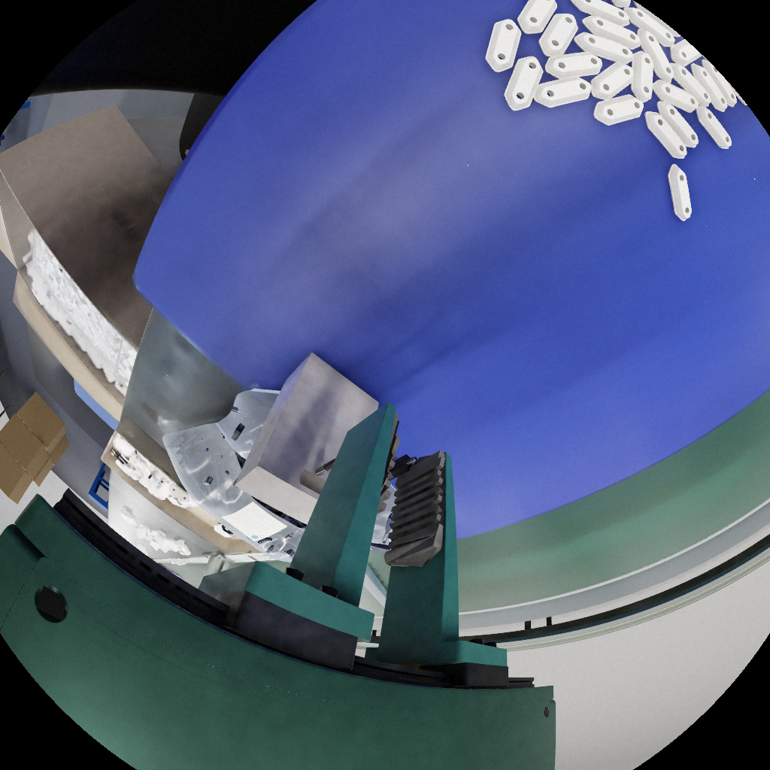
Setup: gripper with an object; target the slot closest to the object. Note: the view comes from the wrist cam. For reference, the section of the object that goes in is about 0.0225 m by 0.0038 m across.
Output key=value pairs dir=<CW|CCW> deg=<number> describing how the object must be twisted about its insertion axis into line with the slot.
dir=CCW deg=6.0
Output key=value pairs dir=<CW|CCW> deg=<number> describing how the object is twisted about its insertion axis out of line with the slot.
dir=CW deg=6.0
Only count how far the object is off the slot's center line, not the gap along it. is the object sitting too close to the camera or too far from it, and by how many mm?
too far from the camera, 3.9 mm
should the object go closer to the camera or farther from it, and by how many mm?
closer to the camera, 3.9 mm
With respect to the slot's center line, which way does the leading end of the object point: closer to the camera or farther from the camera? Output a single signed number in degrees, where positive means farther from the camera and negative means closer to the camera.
-0.6
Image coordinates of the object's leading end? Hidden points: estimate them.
(331, 483)
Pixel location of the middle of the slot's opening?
(323, 487)
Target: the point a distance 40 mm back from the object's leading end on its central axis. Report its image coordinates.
(385, 454)
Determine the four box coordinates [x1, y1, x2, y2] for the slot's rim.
[299, 469, 345, 504]
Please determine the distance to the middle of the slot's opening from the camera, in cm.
16.3 cm
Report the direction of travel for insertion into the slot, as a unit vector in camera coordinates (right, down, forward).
[-0.67, 0.51, 0.54]
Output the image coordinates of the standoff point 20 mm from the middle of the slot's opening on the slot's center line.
(346, 475)
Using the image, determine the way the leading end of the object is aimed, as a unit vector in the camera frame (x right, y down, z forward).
[-0.68, 0.51, 0.53]
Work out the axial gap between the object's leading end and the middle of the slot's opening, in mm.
2.8 mm
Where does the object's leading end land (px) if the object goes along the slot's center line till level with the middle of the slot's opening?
(328, 484)
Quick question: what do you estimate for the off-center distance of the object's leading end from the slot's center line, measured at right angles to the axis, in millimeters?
3.9 mm
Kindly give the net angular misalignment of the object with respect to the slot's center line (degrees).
0.6 degrees
